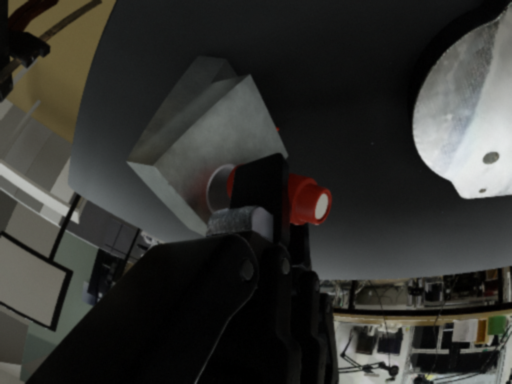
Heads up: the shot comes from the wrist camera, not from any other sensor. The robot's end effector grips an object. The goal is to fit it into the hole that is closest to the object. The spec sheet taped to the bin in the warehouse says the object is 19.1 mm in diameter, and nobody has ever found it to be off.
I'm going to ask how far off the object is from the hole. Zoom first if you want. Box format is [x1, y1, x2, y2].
[170, 90, 340, 260]
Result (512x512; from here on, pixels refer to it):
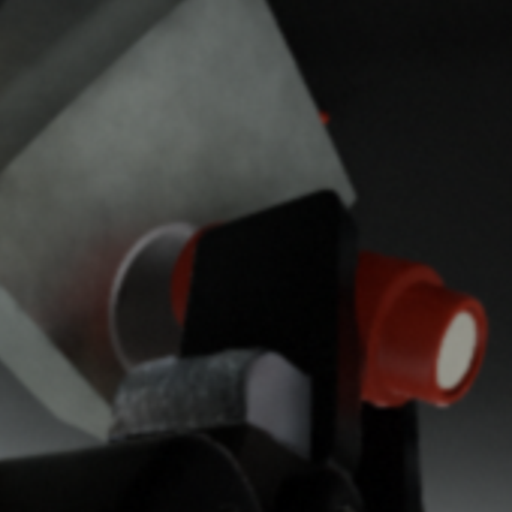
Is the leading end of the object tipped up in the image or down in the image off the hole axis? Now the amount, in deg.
Up, 4°
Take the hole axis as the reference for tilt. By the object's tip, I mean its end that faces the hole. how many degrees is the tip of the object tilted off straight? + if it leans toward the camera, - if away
-2°
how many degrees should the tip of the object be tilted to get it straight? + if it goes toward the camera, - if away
+2°
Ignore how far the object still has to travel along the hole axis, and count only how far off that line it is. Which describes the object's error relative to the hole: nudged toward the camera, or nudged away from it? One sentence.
It's nudged away from the camera.
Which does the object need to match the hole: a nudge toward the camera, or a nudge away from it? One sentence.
It needs a nudge toward the camera.
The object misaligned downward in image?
No
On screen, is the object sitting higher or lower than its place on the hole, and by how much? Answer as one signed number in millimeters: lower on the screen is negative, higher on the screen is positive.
+5.3 mm
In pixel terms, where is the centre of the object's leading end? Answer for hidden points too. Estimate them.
(216, 280)
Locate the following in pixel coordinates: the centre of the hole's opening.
(174, 306)
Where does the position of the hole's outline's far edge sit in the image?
(225, 315)
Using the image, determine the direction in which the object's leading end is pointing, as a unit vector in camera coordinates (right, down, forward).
[-0.71, -0.22, 0.67]
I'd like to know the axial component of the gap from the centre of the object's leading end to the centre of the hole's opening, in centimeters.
0.18 cm
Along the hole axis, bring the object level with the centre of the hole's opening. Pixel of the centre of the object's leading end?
(208, 279)
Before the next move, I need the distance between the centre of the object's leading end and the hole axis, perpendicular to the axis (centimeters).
0.79 cm
